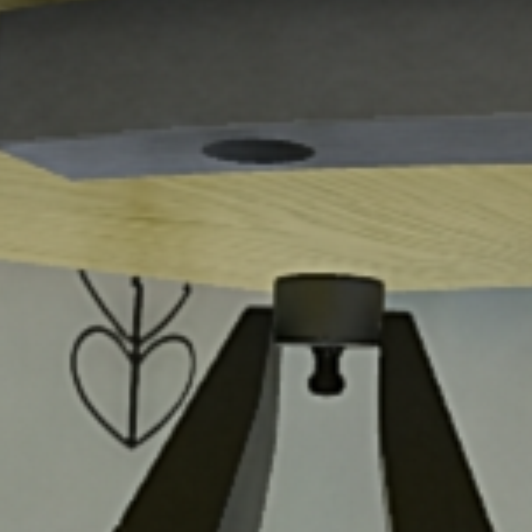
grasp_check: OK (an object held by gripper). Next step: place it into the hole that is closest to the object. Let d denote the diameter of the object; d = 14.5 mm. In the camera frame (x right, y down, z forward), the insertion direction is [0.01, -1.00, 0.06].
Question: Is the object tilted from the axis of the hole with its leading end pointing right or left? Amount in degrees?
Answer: Right, 1°
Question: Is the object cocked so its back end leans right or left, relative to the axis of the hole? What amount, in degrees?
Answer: Left, 1°
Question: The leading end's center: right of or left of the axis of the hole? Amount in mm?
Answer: Right, 10 mm
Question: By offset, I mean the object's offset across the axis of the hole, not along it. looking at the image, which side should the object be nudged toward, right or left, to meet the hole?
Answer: left
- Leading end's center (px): [329, 279]
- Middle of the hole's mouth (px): [258, 152]
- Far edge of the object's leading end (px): [327, 286]
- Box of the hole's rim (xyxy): [201, 138, 315, 164]
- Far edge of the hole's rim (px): [260, 164]
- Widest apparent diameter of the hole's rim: 114 px
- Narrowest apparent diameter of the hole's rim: 25 px
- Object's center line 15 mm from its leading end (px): [325, 395]
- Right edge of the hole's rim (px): [315, 153]
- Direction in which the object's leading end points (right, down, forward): [0.03, -1.00, 0.09]
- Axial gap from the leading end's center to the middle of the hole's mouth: 17 mm
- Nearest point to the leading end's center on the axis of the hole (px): [255, 280]
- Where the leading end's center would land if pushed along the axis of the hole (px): [331, 149]
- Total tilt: 2°
